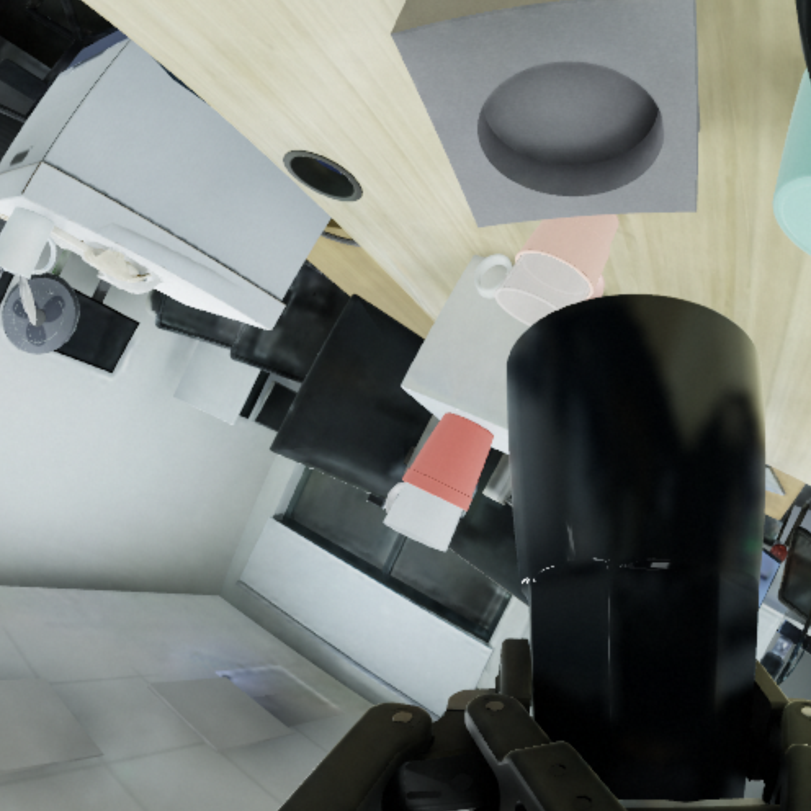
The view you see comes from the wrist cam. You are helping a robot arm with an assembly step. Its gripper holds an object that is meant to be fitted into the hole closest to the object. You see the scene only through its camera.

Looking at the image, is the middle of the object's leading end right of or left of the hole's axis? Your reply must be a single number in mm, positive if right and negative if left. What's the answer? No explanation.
+19.6

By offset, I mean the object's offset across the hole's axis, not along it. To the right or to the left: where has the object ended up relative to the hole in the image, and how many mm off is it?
To the right, 19.6 mm

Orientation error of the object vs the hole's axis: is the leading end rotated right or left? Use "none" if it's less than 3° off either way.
none

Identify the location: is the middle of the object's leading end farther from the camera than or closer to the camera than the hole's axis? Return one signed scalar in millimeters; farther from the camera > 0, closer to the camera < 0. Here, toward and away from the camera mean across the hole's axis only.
-6.0

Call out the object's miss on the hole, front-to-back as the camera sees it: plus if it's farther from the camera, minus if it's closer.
-6.0 mm

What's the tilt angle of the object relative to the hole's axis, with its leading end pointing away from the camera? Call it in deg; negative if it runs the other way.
+3.4

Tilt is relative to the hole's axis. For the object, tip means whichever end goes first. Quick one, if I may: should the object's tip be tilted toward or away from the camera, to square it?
Toward
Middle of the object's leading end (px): [634, 374]
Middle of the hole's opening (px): [570, 134]
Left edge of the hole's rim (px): [478, 140]
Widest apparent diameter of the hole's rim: 187 px
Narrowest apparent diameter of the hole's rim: 135 px
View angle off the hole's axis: 36.5°
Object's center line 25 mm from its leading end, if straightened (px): [636, 448]
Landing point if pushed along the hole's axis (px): [617, 123]
